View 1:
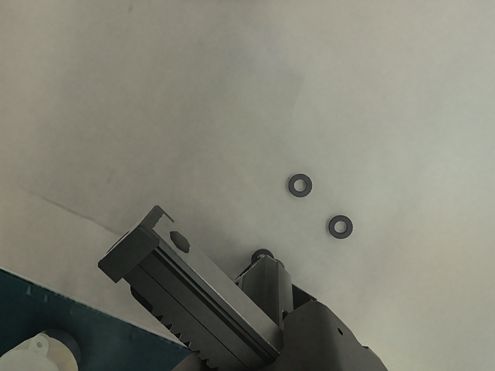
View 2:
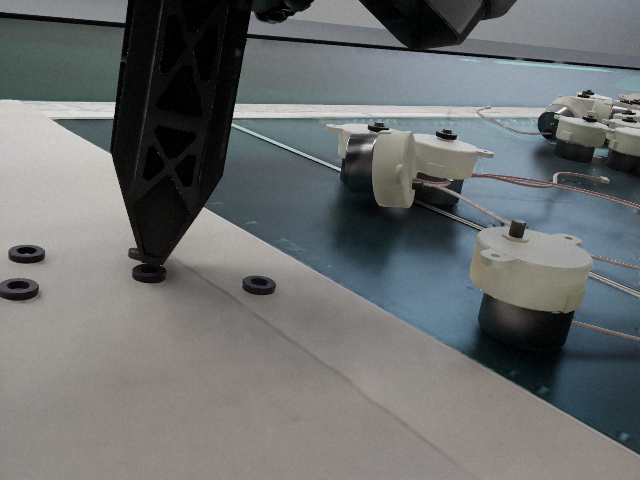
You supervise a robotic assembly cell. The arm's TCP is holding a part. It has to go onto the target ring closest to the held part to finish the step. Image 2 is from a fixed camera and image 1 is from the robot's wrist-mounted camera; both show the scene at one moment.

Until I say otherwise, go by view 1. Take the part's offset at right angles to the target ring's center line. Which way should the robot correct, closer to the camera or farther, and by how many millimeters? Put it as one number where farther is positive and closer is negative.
-1.5 mm
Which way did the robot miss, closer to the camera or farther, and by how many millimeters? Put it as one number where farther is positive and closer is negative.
+1.5 mm
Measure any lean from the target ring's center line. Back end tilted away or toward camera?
away
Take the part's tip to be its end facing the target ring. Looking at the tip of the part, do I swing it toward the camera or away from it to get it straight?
Away
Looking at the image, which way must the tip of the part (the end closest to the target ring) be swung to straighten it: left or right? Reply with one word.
right
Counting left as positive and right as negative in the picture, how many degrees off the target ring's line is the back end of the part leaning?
-7°
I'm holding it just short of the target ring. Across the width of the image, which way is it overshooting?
To the right.
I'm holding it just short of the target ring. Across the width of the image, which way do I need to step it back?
To the left.
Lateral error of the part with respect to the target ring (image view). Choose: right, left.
Right
